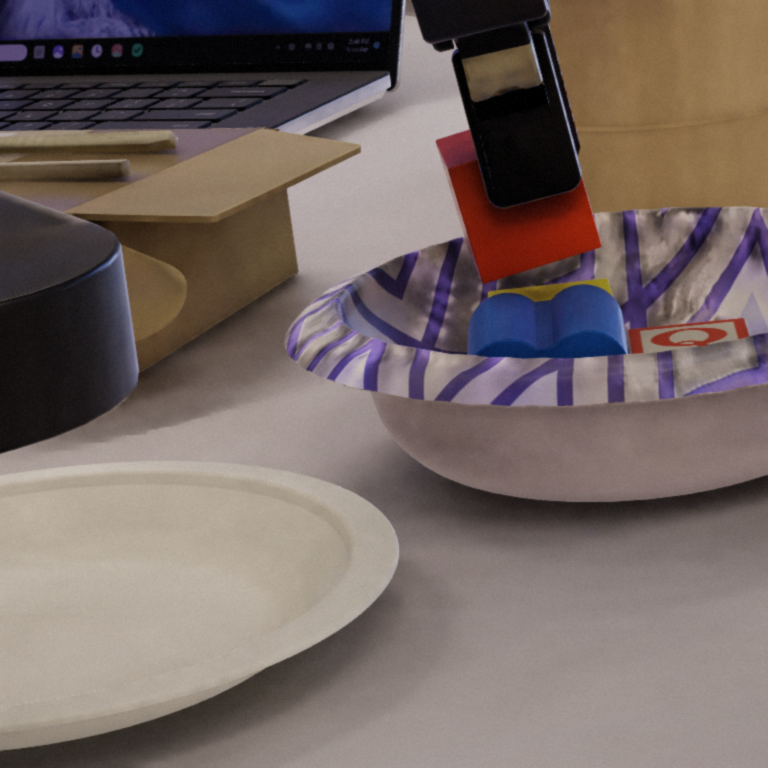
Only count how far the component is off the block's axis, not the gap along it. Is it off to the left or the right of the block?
left
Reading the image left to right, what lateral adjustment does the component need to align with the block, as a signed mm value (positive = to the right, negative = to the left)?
+2.6 mm
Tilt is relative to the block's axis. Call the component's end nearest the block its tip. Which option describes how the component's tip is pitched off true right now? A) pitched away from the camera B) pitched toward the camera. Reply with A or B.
A
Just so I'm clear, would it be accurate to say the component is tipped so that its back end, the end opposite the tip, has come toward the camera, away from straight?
Yes
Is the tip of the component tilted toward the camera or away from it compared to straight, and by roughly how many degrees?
Away from the camera, 3°
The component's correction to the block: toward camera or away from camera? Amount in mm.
Toward camera, 3.1 mm.
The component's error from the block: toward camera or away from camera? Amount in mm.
Away from camera, 3.1 mm.
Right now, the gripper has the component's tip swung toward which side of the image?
Right
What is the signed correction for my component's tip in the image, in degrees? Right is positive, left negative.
-10°
